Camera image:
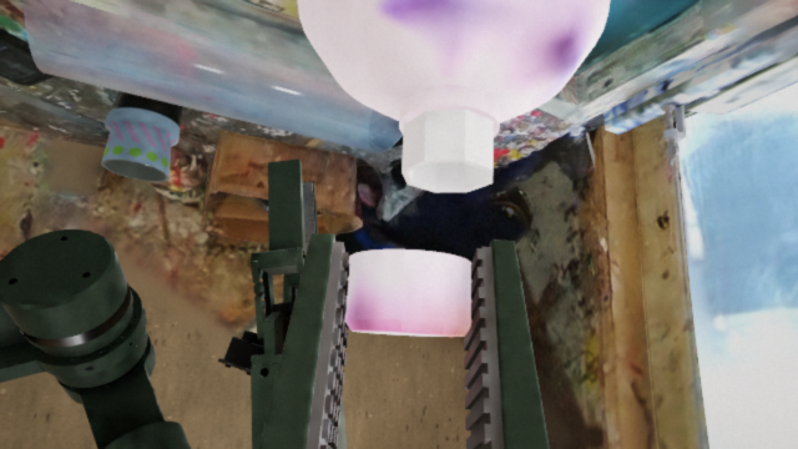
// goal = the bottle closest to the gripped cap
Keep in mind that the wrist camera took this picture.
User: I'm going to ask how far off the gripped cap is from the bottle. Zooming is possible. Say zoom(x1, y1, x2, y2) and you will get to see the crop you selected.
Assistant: zoom(240, 100, 560, 420)
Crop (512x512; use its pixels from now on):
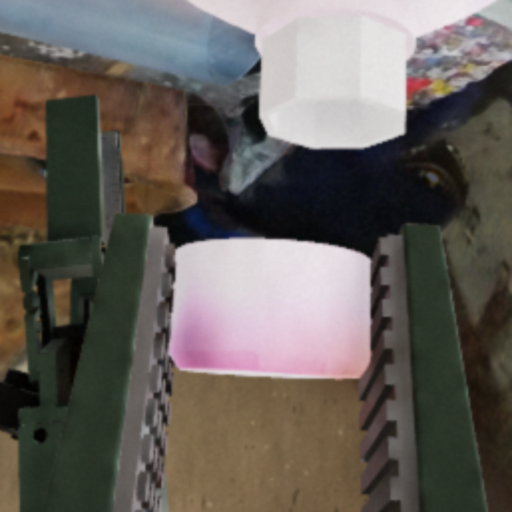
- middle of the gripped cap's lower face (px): (273,258)
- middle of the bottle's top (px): (332,124)
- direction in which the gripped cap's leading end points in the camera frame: [0.05, -0.96, 0.26]
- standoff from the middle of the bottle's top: 2.07 cm
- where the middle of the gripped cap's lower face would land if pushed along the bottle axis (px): (279,121)
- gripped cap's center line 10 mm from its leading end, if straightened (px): (269,330)

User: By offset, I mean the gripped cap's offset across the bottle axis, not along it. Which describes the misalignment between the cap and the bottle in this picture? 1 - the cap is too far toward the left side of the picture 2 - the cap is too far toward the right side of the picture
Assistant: 1

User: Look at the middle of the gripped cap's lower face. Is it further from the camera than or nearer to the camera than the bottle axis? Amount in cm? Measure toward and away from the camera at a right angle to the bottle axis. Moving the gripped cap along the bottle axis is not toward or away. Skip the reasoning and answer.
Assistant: 0.05 cm nearer
